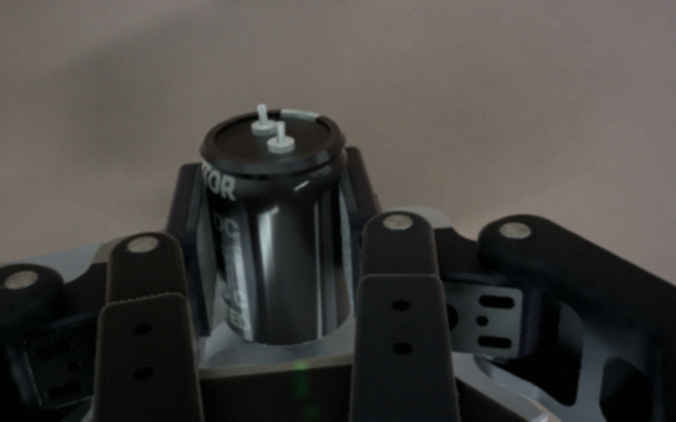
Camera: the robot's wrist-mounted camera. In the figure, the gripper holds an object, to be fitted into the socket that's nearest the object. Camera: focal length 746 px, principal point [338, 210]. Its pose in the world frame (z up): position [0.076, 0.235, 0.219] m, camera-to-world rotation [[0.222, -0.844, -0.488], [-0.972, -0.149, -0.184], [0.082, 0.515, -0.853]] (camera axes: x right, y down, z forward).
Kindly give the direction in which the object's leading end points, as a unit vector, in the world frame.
[-0.97, -0.26, 0.04]
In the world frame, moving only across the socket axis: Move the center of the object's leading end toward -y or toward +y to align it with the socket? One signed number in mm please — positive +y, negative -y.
1.8
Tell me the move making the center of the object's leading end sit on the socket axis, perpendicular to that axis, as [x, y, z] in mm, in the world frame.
[0.0, 1.8, 0.1]
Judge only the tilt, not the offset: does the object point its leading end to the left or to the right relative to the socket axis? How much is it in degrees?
15.0 degrees right
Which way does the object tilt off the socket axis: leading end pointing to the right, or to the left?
Right
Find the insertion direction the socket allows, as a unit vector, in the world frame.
[-1.00, 0.00, 0.00]
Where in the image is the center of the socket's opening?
[269, 355]
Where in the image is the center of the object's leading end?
[288, 307]
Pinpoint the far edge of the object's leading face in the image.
[296, 271]
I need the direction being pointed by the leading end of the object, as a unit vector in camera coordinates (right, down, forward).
[0.04, 0.87, 0.49]
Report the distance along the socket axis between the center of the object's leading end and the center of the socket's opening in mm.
15.1 mm
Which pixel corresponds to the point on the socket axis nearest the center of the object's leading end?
[280, 306]
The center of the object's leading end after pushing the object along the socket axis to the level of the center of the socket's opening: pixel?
[276, 356]
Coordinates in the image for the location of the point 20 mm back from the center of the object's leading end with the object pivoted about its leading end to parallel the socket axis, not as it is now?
[305, 237]
